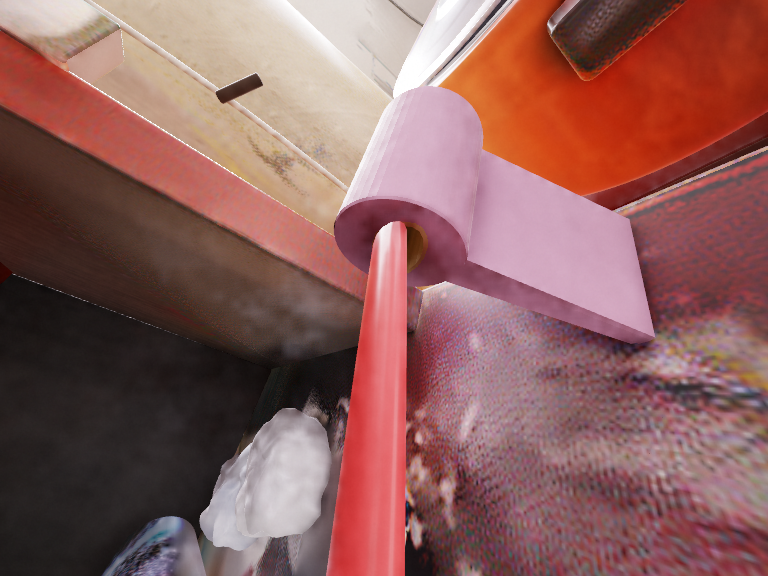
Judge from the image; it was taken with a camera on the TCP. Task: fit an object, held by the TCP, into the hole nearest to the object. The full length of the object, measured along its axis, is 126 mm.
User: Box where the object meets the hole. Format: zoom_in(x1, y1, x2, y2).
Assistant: zoom_in(200, 50, 650, 500)
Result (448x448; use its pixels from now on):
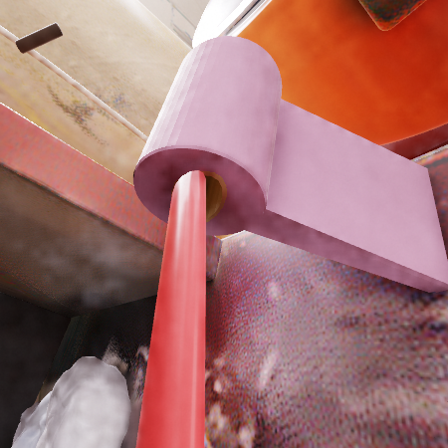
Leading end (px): [188, 192]
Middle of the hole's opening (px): [196, 199]
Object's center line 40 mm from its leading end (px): [174, 390]
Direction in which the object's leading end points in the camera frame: [0.06, -0.77, 0.63]
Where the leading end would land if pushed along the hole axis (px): [192, 178]
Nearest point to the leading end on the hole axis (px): [193, 212]
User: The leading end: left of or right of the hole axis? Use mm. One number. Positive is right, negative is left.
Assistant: -2.5
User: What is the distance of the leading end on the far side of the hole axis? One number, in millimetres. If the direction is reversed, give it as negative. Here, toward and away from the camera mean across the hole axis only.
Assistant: -7.1
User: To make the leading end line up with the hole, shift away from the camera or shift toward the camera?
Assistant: Away
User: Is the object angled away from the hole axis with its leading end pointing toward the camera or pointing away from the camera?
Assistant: Away
